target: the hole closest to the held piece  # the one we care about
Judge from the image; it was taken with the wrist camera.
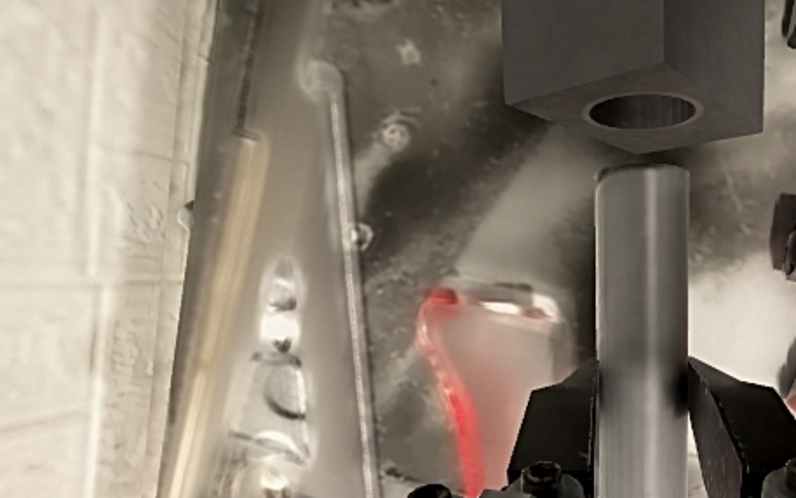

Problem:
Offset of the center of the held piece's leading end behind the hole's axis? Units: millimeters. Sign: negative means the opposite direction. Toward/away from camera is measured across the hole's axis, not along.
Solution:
-6.2
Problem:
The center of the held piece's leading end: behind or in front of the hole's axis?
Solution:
In front
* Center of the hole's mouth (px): (642, 113)
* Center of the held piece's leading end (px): (641, 175)
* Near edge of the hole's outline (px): (642, 94)
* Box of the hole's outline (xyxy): [589, 94, 696, 129]
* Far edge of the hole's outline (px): (642, 129)
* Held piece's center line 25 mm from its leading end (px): (642, 283)
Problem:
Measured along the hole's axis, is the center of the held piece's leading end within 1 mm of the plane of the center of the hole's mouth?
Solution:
No
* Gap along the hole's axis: 15.7 mm
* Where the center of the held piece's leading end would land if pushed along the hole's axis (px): (641, 104)
